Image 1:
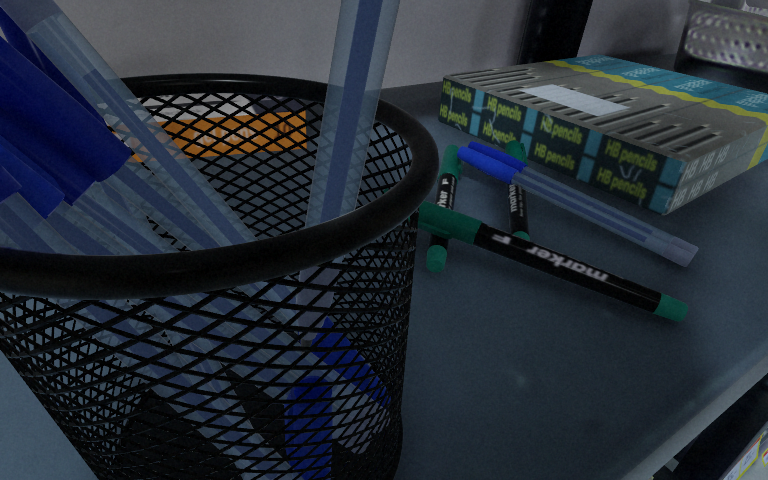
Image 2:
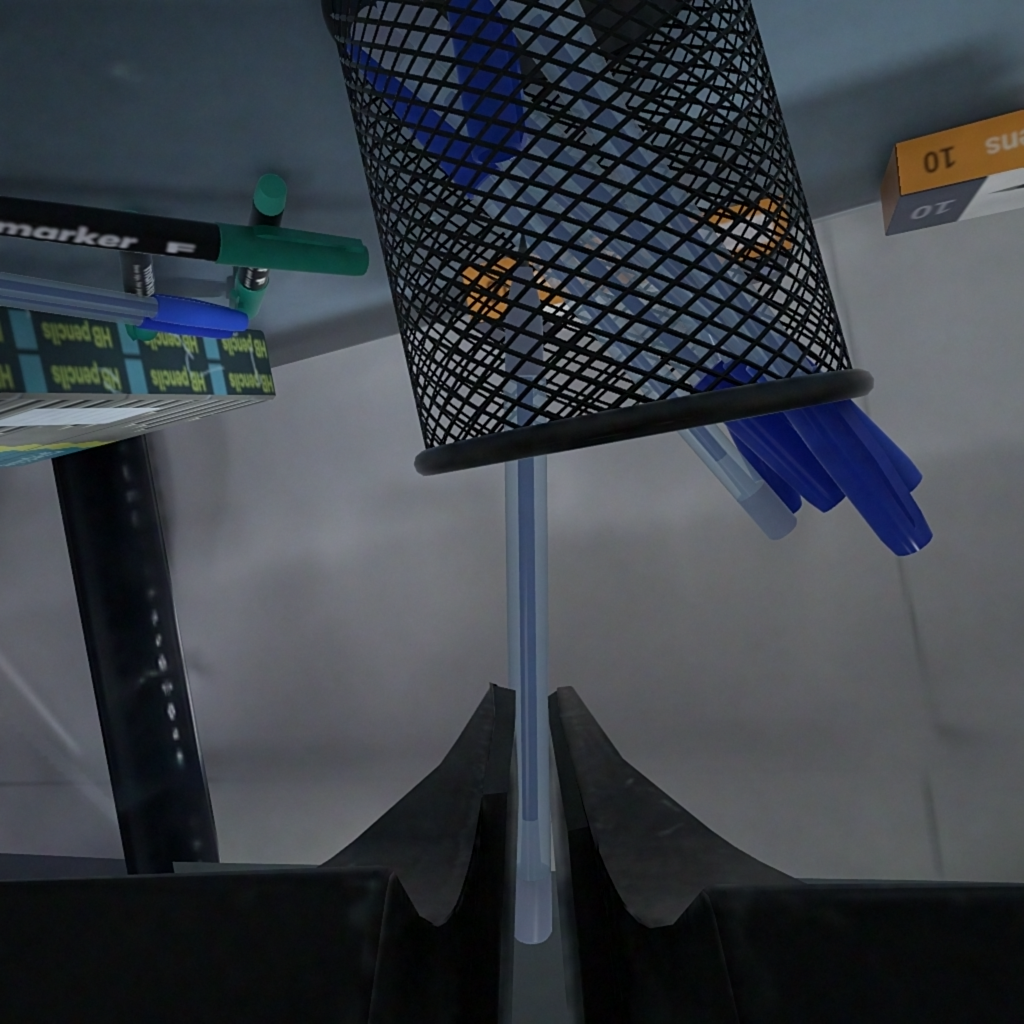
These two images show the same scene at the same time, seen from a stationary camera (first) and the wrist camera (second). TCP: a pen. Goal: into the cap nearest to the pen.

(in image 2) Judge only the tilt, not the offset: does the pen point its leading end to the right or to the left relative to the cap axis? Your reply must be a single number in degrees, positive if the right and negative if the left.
9.6

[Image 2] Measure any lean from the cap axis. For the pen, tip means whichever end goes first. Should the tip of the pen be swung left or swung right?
It should be swung left.

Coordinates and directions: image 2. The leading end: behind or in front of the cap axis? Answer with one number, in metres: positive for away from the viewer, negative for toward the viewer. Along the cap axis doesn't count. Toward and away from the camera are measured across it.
-0.0049

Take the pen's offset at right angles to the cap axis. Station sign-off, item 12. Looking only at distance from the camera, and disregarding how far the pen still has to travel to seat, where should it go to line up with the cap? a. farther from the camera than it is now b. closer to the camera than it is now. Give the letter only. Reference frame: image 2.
a

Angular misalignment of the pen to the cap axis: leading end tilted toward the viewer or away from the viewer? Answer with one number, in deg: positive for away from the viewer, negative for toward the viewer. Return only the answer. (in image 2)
0.8

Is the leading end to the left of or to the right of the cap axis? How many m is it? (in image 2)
right, 0.0018 m

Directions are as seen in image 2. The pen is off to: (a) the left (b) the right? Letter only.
b
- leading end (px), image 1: [303, 357]
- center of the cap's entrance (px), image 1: [311, 390]
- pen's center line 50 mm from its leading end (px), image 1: [350, 110]
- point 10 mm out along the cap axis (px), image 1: [310, 359]
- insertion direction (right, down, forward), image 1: [-0.06, 0.85, 0.53]
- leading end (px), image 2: [522, 234]
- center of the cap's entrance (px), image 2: [498, 154]
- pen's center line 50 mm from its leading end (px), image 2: [526, 518]
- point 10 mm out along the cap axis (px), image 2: [508, 210]
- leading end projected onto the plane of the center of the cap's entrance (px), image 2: [506, 142]
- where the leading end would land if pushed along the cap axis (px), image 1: [305, 409]
